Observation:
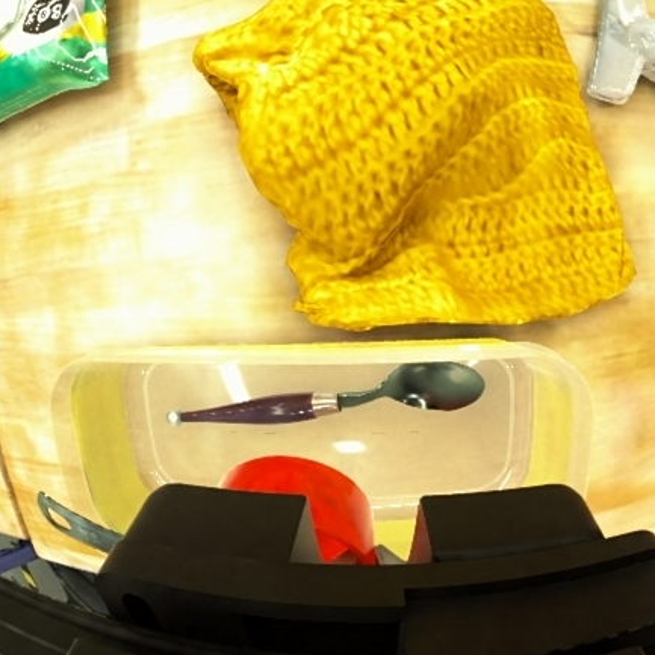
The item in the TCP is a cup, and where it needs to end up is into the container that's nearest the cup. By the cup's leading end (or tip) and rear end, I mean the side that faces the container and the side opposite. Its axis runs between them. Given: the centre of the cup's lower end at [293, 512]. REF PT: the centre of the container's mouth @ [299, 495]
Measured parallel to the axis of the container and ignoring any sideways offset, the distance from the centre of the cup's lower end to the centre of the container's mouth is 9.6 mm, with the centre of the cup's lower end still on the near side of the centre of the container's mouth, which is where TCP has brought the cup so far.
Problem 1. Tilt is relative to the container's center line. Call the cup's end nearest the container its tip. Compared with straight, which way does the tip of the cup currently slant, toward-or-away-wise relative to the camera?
Toward the camera
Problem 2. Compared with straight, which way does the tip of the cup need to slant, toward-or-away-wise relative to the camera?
Away from the camera
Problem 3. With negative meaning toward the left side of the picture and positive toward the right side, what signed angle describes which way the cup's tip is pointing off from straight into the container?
-5°
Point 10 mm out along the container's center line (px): [295, 507]
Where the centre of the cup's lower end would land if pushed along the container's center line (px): [298, 500]
